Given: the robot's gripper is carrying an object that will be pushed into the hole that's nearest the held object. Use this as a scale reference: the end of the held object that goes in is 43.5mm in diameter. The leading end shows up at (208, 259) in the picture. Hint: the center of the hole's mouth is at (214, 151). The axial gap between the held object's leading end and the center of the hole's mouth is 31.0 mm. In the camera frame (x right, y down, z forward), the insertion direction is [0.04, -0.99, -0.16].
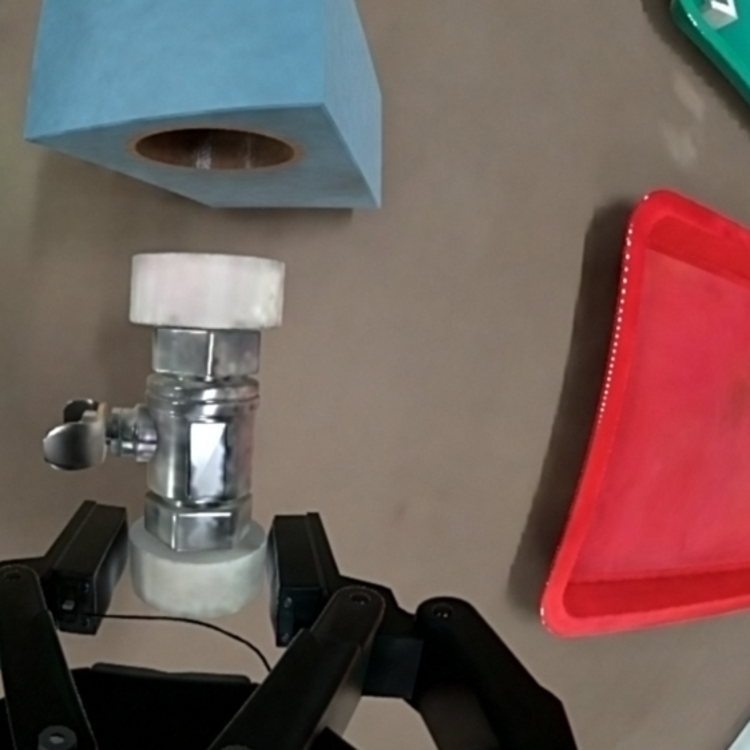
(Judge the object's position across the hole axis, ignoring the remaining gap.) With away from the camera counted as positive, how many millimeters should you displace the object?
-4.2 mm
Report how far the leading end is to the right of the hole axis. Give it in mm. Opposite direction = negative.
-0.2
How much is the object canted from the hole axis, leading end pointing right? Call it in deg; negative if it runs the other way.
1
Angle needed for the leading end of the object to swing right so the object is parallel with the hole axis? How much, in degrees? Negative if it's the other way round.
-1
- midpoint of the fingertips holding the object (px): (200, 529)
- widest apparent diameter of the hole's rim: 160 px
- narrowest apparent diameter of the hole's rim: 40 px
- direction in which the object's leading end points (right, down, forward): [0.05, -0.99, -0.14]
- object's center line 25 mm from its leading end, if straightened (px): (205, 346)
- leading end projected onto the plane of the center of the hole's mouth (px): (213, 155)
